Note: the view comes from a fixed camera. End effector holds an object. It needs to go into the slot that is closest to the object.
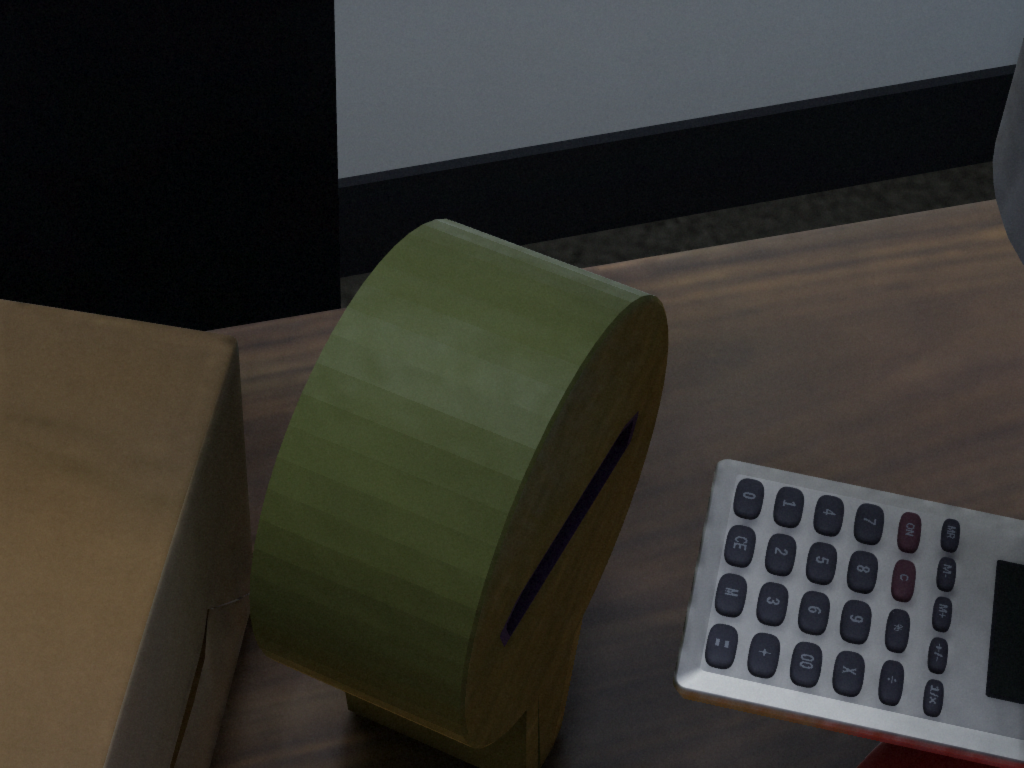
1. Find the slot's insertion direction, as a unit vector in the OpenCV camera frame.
[-0.90, -0.35, 0.27]
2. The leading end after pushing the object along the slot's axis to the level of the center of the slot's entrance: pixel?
(572, 523)
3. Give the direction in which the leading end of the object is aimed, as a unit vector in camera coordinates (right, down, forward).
[-0.98, -0.20, 0.09]
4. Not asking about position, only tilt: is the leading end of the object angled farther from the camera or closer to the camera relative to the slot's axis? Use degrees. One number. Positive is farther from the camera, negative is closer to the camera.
-10
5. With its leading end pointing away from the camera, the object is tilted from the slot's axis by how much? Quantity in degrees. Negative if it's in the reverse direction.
-10
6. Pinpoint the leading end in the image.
(694, 572)
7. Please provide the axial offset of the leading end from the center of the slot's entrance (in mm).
24.8
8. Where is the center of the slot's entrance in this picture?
(572, 523)
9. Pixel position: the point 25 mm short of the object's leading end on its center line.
(828, 601)
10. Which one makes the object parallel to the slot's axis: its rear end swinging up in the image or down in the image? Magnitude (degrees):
10° down
